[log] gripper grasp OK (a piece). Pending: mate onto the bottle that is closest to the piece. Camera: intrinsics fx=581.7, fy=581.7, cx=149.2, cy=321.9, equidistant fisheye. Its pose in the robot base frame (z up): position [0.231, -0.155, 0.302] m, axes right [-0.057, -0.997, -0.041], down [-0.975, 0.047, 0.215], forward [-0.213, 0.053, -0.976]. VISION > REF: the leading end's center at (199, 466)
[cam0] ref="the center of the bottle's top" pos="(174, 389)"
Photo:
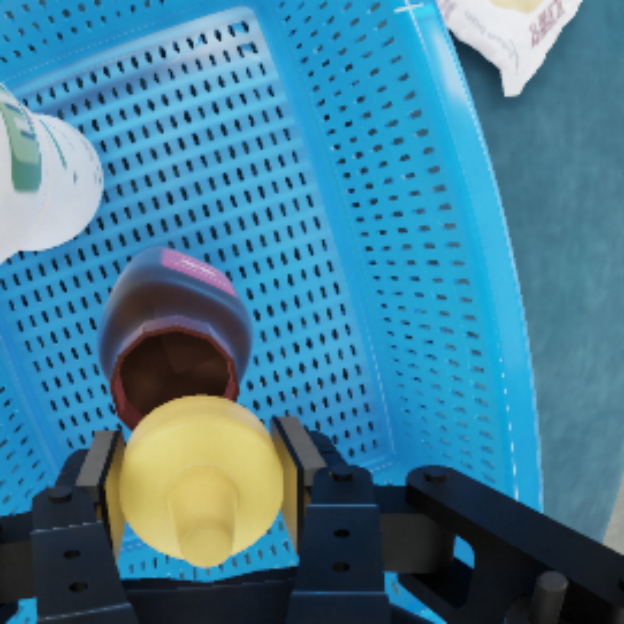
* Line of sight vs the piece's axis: 25.8°
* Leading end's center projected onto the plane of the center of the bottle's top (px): (198, 455)
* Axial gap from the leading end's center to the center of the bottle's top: 7.3 mm
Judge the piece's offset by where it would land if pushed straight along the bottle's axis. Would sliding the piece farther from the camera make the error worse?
Yes
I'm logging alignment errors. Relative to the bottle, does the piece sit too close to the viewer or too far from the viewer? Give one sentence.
It sits too far from the viewer.
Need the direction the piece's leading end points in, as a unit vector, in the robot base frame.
[-0.02, 0.00, -1.00]
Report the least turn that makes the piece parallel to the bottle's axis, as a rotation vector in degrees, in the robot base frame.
[0, -1, 0]
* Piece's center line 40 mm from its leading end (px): (206, 549)
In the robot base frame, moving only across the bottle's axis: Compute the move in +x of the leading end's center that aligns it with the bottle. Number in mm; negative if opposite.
19.9
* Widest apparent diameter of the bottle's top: 130 px
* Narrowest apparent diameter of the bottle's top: 121 px
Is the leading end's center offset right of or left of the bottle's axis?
Right
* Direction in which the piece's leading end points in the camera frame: [0.04, -0.20, 0.98]
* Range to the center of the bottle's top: 15.7 cm
